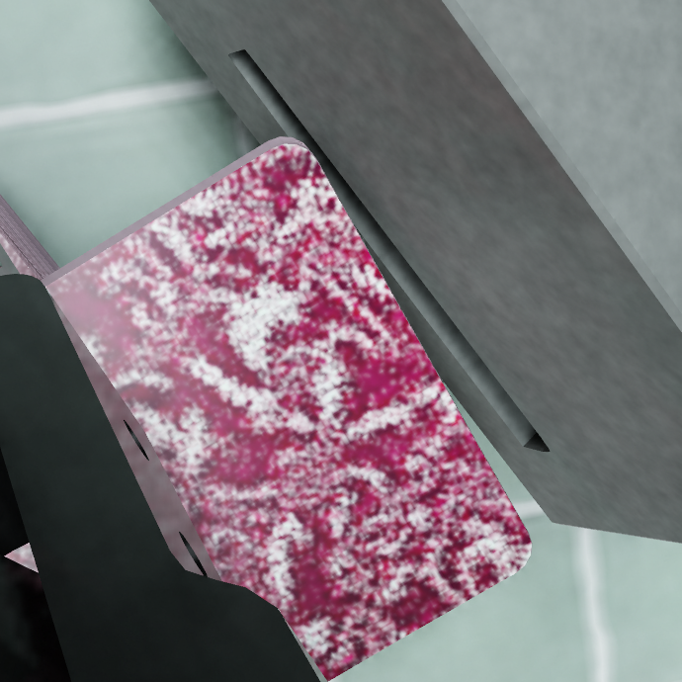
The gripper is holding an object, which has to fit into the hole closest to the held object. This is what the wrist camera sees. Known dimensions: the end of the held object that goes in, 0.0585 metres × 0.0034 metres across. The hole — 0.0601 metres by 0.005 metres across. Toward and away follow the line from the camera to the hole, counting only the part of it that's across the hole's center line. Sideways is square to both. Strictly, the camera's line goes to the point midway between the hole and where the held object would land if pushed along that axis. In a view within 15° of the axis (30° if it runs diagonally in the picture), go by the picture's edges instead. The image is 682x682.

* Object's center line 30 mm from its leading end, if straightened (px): (239, 525)
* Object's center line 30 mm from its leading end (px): (201, 482)
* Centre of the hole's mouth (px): (391, 258)
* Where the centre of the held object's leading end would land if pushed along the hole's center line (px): (451, 318)
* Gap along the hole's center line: 4.9 mm
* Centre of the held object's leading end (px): (424, 345)
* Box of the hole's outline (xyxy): [228, 55, 548, 452]
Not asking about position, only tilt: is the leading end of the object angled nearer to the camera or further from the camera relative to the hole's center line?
Nearer
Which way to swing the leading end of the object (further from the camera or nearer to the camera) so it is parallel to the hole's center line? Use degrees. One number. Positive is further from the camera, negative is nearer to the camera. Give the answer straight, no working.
14
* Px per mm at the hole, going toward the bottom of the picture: 8.6
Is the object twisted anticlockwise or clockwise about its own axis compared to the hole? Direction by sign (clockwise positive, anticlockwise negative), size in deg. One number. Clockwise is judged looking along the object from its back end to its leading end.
2
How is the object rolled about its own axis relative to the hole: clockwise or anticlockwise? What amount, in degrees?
Clockwise, 2 deg
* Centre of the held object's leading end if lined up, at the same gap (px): (363, 284)
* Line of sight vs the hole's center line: 63 deg
